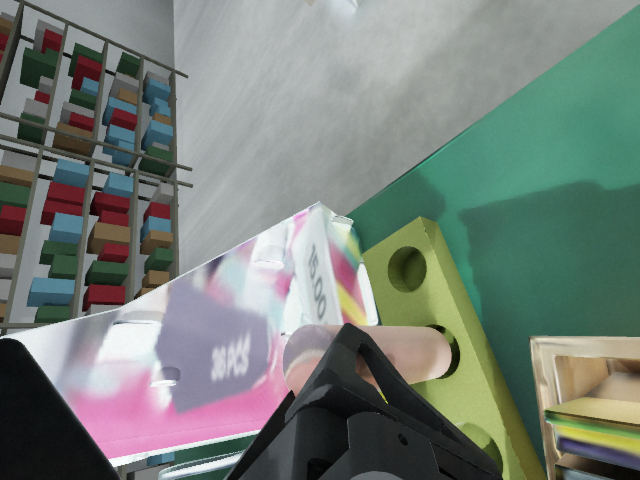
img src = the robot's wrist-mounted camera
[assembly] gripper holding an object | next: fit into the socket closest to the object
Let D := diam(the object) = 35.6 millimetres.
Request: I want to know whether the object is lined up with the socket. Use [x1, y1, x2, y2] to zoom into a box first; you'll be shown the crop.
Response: [280, 250, 510, 480]
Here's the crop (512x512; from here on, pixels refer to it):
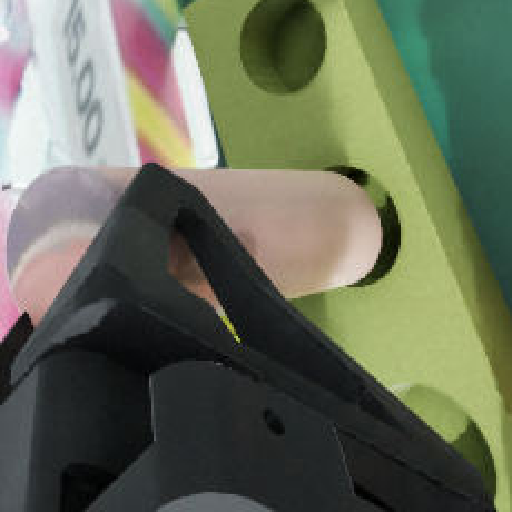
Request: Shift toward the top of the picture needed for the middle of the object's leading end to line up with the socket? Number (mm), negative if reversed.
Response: 0
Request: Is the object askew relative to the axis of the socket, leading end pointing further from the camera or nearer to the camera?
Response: Further
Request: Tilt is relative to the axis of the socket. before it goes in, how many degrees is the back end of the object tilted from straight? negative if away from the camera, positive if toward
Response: +9°
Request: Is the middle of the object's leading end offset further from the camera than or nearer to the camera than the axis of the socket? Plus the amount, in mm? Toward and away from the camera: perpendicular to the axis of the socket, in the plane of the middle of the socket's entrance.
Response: Further, 3 mm
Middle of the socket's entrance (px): (345,225)
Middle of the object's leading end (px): (328,227)
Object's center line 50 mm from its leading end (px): (252,235)
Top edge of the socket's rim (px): (335,165)
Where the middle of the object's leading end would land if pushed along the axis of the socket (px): (337,227)
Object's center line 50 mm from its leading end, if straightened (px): (230,235)
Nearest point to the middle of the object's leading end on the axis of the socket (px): (336,225)
